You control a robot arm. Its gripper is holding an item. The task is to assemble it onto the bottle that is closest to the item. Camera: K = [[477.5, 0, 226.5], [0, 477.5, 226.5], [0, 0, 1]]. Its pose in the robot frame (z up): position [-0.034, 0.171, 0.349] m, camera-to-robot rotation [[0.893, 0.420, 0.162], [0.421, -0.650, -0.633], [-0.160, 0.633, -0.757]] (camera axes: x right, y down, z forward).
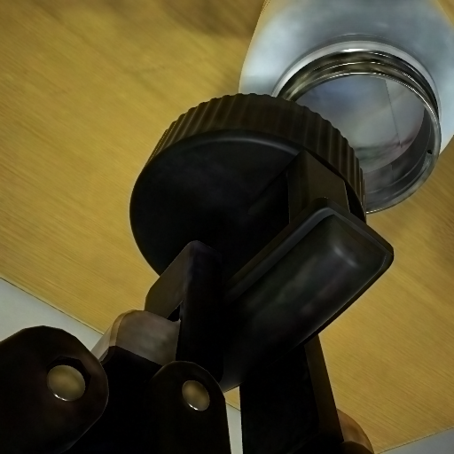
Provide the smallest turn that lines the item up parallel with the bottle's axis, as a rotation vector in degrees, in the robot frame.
[-1, 1, 0]
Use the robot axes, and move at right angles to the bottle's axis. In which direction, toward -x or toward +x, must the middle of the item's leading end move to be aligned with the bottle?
+x
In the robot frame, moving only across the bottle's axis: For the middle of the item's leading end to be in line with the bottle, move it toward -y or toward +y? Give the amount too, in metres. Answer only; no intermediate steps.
+y, 0.015 m
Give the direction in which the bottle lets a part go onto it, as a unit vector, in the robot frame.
[0.00, 0.00, -1.00]
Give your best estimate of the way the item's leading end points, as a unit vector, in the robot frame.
[0.01, 0.02, -1.00]
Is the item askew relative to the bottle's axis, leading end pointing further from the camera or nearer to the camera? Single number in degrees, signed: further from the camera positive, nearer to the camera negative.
-0.9
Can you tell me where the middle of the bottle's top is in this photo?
(352, 151)
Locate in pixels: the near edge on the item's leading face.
(252, 91)
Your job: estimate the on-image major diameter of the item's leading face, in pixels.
214 px
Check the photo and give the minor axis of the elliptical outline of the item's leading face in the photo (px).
174 px
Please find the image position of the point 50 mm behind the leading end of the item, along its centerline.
(225, 314)
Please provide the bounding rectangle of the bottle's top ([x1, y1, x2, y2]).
[269, 71, 441, 216]
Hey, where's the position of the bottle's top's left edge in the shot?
(268, 148)
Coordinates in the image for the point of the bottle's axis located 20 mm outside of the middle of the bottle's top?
(354, 183)
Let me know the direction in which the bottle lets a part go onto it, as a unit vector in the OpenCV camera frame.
[0.16, -0.63, 0.76]
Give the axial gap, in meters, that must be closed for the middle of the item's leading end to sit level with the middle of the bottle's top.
0.027 m
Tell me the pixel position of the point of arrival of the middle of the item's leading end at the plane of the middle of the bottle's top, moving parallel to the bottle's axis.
(262, 149)
